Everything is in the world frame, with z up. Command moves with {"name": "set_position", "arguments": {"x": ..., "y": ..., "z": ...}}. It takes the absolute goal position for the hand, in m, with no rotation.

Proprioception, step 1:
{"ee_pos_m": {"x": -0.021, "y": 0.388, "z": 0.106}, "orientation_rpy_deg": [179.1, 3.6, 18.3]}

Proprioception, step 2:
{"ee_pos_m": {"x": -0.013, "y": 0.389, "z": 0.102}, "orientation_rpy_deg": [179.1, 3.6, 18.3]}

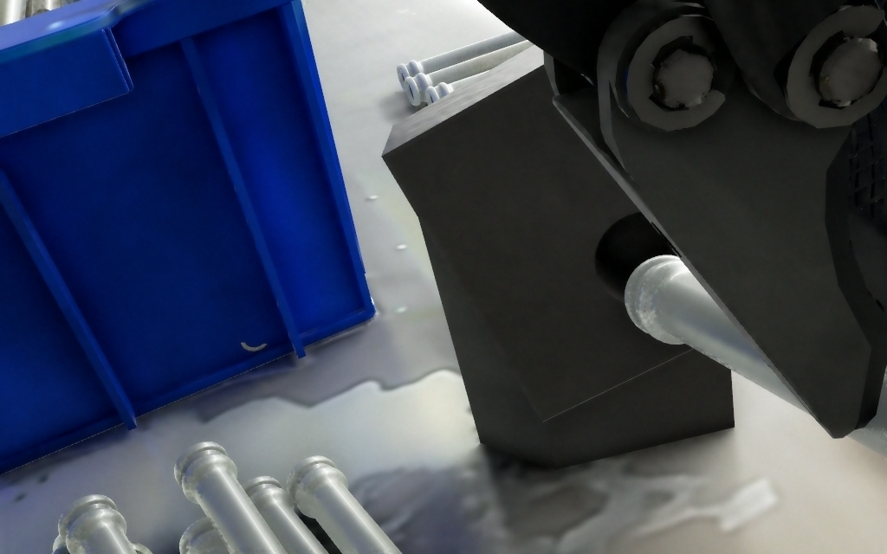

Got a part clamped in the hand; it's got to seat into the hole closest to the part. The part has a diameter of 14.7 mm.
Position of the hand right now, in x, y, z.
{"x": -0.013, "y": 0.389, "z": 0.102}

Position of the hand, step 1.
{"x": -0.021, "y": 0.388, "z": 0.106}

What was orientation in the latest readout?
[179.1, 3.6, 18.3]
